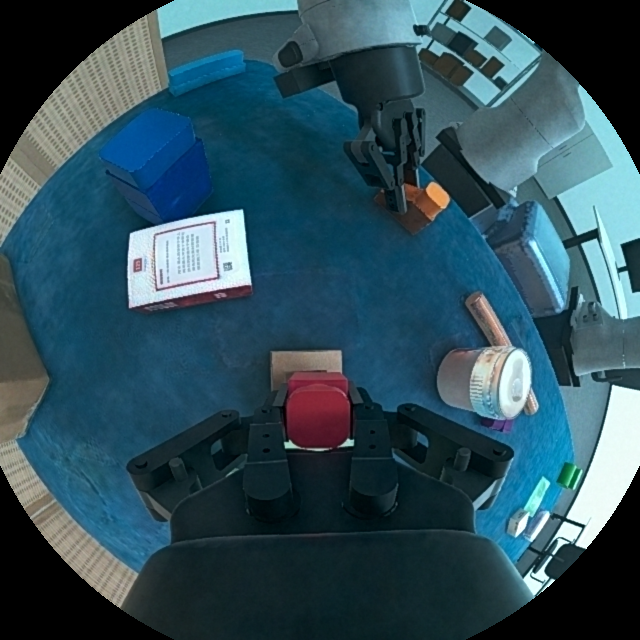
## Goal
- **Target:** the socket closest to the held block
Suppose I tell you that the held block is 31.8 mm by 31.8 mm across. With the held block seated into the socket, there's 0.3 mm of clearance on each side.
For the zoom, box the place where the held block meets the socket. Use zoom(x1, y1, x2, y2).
zoom(260, 320, 400, 460)
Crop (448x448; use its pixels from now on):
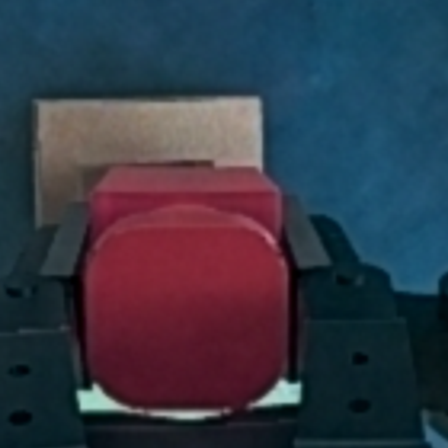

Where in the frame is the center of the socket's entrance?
(147, 231)

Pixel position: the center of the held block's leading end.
(185, 239)

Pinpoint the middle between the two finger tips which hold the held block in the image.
(185, 255)

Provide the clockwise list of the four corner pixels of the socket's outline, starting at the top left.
(75, 165), (213, 159), (216, 292), (80, 302)

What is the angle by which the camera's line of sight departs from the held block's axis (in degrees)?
12

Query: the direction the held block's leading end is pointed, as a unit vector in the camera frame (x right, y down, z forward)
[-0.01, 0.11, 0.99]

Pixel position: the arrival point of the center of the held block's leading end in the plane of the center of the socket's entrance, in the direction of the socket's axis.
(170, 227)

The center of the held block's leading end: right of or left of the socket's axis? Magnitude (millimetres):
5 mm right

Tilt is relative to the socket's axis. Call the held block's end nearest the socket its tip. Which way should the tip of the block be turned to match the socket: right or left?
Left

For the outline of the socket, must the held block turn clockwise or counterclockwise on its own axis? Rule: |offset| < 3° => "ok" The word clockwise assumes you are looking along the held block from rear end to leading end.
ok

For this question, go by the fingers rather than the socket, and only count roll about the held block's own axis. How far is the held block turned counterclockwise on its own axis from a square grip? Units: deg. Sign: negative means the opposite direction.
-2
